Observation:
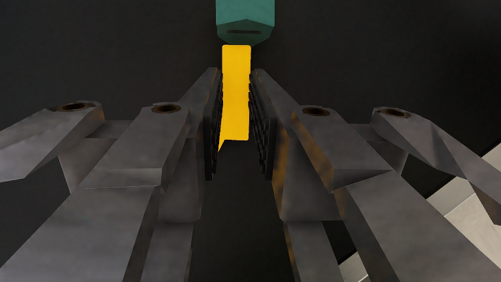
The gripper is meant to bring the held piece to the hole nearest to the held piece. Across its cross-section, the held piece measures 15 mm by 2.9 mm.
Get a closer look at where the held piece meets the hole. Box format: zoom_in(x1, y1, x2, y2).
zoom_in(160, 0, 310, 150)
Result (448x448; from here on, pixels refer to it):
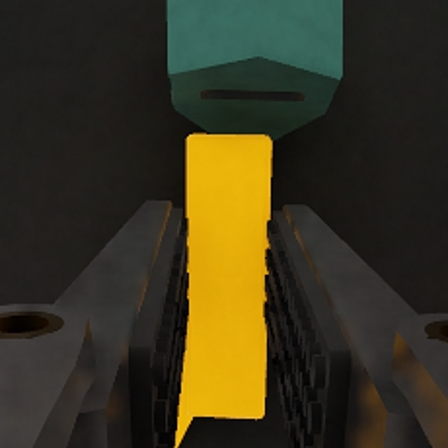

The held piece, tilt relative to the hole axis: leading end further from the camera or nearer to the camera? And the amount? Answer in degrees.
nearer, 9°

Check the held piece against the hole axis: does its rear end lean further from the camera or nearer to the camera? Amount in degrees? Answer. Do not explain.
further, 9°

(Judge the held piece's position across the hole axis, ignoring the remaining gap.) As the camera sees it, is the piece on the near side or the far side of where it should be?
the far side

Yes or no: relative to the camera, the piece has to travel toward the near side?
Yes

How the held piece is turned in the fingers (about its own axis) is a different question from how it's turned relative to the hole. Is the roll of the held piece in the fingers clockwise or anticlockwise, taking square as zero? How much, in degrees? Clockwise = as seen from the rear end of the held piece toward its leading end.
anticlockwise, 9°

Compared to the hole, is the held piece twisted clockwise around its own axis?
no
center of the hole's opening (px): x=253, y=95
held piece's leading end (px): x=228, y=134
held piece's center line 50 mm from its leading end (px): x=225, y=411
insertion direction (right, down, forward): [0.00, -1.00, -0.07]
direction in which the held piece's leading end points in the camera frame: [0.03, -0.97, -0.23]
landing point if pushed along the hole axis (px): x=228, y=108
